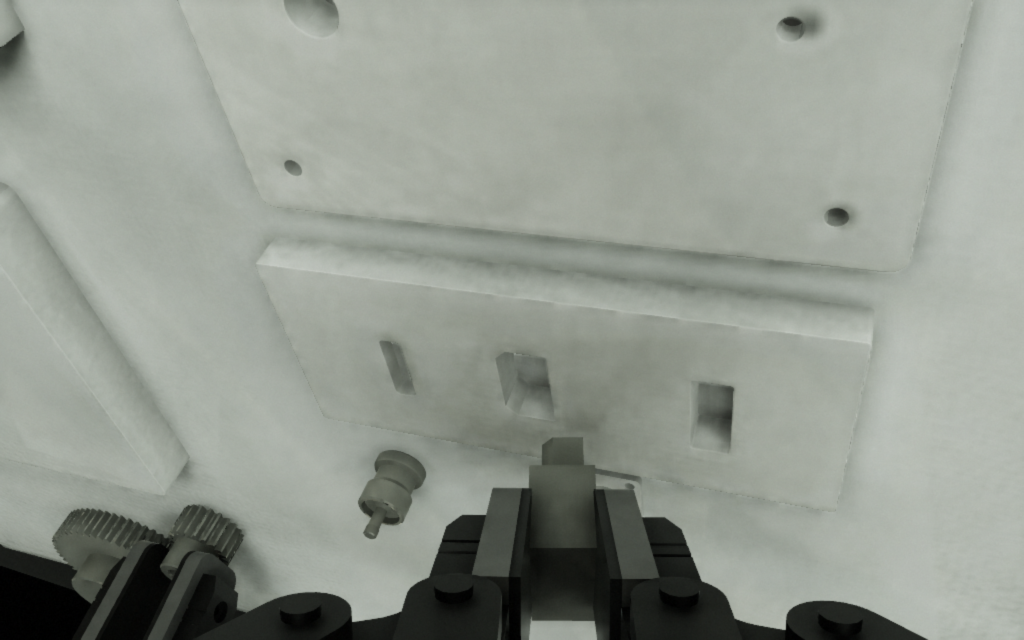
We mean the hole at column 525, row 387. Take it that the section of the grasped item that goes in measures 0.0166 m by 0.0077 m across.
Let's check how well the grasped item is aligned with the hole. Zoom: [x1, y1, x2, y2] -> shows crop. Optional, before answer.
[460, 310, 790, 640]
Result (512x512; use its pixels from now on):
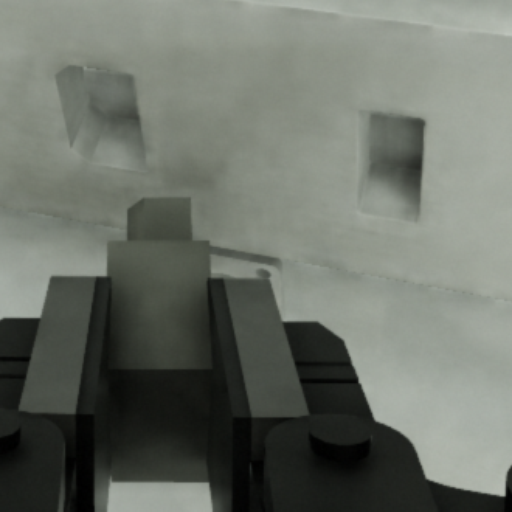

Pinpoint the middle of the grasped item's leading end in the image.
(160, 243)

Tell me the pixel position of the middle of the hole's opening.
(101, 119)

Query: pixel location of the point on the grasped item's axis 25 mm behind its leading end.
(160, 415)

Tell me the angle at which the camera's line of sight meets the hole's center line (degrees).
54.1°

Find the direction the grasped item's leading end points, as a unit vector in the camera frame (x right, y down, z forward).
[0.04, -0.63, 0.77]

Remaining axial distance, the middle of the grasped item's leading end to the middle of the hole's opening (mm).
13.1 mm

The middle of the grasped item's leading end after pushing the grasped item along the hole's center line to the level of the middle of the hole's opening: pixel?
(187, 161)

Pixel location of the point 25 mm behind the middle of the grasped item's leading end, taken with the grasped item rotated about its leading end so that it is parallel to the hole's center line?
(100, 423)

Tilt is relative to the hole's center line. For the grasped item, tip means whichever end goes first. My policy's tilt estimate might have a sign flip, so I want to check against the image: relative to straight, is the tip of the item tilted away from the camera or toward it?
The tip is tilted away from the camera.

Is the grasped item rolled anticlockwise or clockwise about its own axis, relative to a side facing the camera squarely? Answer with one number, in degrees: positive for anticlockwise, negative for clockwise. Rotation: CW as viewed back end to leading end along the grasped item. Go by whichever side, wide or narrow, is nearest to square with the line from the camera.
+0.9

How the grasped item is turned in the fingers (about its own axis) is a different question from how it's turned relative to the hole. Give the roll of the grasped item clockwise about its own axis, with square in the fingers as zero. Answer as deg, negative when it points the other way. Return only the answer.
-1.4

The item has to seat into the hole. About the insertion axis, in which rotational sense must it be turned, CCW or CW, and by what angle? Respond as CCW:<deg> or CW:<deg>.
CCW:3.4

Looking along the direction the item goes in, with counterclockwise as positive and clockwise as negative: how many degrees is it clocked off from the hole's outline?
-3.4°

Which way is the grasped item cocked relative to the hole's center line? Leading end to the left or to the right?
left

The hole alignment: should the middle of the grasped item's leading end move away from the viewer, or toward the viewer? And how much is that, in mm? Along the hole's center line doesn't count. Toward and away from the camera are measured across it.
toward, 2.2 mm

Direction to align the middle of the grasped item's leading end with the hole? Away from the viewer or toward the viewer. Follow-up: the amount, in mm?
toward, 2.2 mm
